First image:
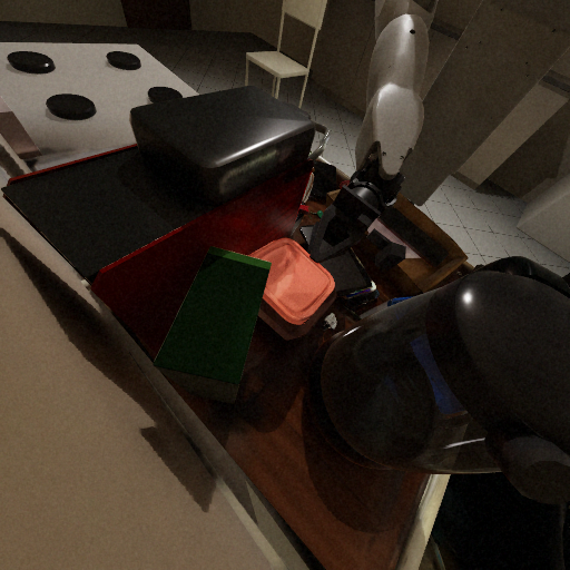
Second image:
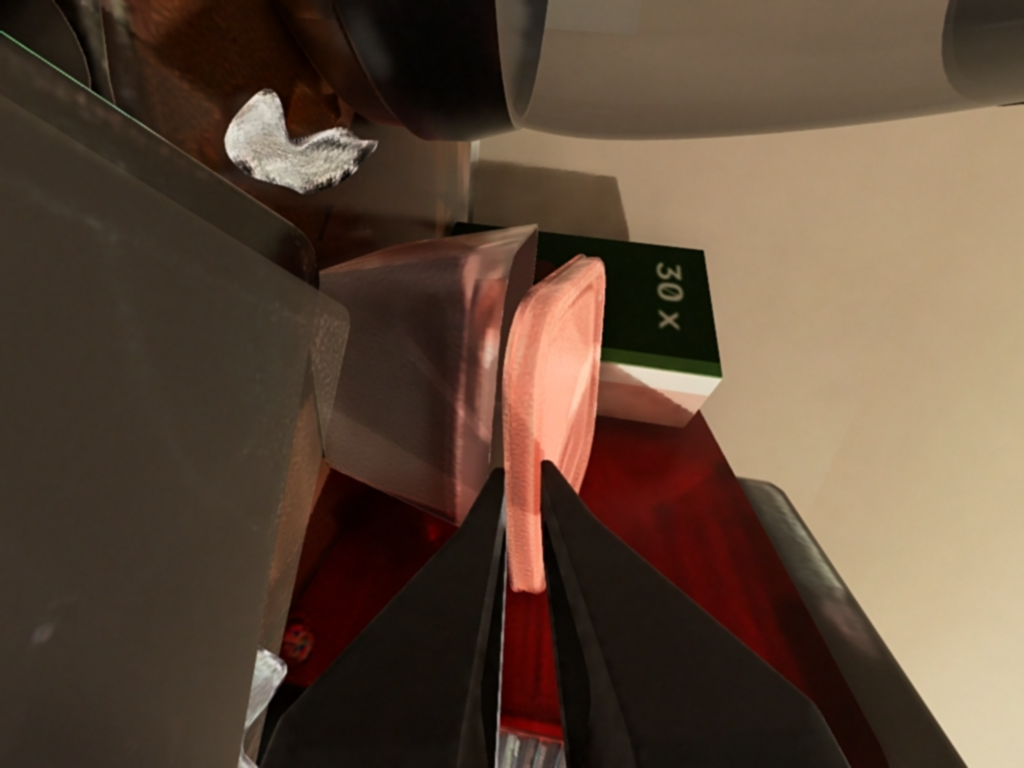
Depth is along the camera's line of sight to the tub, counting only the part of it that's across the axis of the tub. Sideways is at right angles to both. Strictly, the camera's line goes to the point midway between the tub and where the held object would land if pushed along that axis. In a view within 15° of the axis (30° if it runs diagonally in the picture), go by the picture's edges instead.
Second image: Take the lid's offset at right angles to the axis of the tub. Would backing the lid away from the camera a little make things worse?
Yes

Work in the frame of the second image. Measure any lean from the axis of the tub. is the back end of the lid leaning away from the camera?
no

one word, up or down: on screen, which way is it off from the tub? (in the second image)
down

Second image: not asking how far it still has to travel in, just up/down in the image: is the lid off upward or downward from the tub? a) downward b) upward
a
